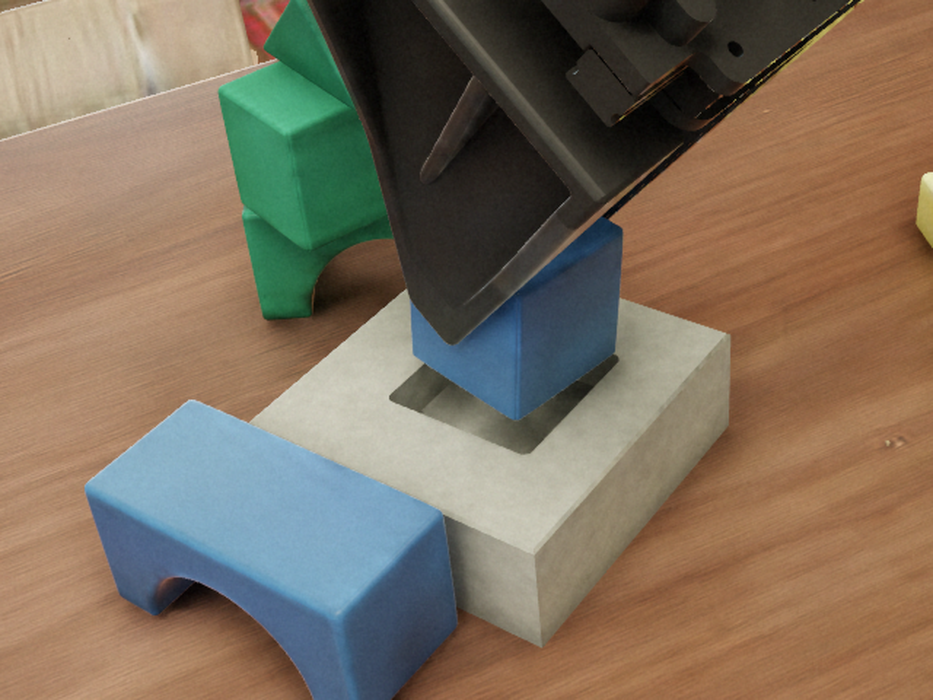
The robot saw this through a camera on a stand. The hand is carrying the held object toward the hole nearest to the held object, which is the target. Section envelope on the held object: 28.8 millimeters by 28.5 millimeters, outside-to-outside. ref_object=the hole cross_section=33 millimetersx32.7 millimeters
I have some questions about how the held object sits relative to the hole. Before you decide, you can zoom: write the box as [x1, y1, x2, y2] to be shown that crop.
[240, 190, 680, 630]
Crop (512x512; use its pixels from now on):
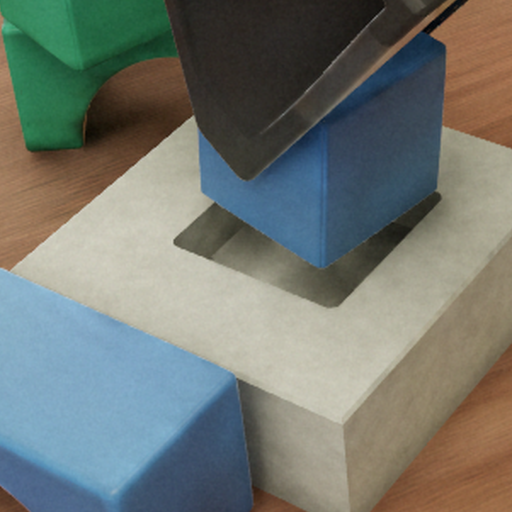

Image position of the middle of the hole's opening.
(308, 219)

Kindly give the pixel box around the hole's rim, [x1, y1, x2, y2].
[168, 138, 445, 310]

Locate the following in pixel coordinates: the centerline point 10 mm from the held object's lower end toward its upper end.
(319, 144)

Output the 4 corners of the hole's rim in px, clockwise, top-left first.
(168, 243), (285, 138), (445, 195), (334, 310)

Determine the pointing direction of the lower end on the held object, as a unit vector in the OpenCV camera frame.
[0.01, 0.77, 0.64]

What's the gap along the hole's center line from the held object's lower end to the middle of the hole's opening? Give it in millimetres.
3.0 mm

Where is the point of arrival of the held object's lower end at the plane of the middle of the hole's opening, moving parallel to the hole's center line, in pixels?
(320, 205)

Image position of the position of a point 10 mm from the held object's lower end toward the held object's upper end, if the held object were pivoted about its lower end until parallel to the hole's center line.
(314, 143)

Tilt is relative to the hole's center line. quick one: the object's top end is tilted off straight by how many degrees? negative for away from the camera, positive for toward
+2°

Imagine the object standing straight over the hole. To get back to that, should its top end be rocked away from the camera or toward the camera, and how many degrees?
Away from the camera, 2 degrees.

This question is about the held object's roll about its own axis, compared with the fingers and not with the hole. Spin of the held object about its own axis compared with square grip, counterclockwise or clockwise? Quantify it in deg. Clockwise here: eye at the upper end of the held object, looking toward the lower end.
6° clockwise

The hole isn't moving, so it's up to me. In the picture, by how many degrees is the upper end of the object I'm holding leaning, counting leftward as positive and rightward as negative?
-5°

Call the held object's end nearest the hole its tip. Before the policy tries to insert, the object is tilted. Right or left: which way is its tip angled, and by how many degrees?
Left, 5 degrees

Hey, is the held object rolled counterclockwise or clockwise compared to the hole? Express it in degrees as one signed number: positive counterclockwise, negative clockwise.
-9

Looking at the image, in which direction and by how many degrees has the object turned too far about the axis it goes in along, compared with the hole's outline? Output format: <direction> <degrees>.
clockwise 9

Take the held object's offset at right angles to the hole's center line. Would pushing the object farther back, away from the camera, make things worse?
Yes

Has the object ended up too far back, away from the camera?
Yes

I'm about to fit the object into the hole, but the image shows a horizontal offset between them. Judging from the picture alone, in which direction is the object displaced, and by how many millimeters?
Right, 2.2 mm.

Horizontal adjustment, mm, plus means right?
-2.2 mm

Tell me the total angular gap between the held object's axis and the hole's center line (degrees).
5
